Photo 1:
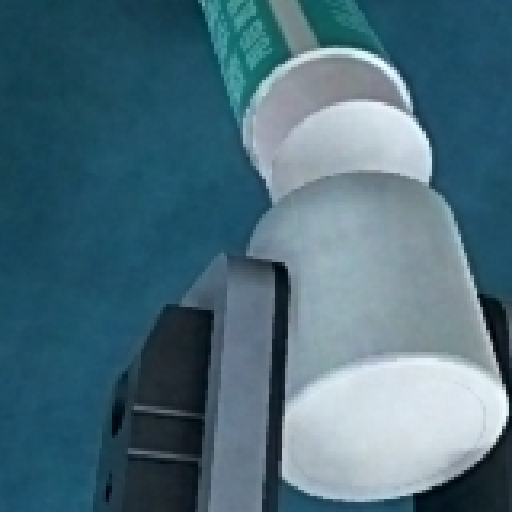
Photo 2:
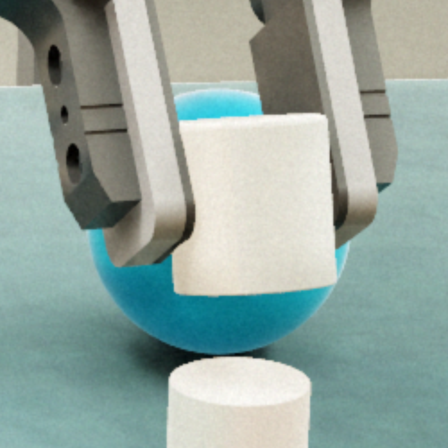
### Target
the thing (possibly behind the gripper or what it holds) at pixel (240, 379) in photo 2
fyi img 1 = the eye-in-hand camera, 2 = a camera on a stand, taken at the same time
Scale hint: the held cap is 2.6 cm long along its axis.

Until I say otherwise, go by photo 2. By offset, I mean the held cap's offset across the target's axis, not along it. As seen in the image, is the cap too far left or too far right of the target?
Too far right
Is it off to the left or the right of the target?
right
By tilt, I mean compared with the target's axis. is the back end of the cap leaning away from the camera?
yes
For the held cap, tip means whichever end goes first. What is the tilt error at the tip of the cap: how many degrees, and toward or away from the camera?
13° toward the camera
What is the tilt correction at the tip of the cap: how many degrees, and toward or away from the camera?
13° away from the camera
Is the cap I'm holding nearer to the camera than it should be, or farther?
It's farther than it should be.
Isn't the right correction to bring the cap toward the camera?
Yes
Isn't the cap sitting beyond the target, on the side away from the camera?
Yes
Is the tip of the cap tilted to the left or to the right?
The tip is tilted to the right.
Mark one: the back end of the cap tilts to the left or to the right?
left
